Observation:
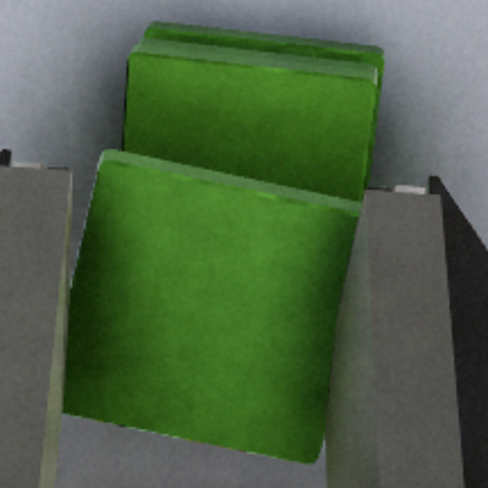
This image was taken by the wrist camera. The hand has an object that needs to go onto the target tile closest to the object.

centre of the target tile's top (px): (239, 180)
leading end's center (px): (211, 303)
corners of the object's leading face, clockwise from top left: (102, 145), (388, 207), (313, 450), (44, 394)
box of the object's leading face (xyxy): [44, 145, 388, 450]
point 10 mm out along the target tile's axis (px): (229, 219)
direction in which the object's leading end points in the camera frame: [0.04, -0.38, 0.92]
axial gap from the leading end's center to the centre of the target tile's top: 28.2 mm
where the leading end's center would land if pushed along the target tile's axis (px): (244, 183)
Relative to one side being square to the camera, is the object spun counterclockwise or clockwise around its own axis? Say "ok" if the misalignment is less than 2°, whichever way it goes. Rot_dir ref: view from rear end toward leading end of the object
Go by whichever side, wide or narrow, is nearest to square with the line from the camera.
clockwise
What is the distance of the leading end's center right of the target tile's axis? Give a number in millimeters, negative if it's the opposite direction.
+0.5
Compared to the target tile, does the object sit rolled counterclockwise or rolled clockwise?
clockwise
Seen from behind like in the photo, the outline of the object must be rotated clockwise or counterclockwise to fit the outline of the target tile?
counterclockwise
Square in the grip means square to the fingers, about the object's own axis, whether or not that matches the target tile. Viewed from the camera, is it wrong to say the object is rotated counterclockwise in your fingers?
Yes
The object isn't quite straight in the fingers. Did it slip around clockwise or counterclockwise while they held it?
It slipped around clockwise, 9 degrees.
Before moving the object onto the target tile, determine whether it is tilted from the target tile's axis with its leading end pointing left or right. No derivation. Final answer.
left
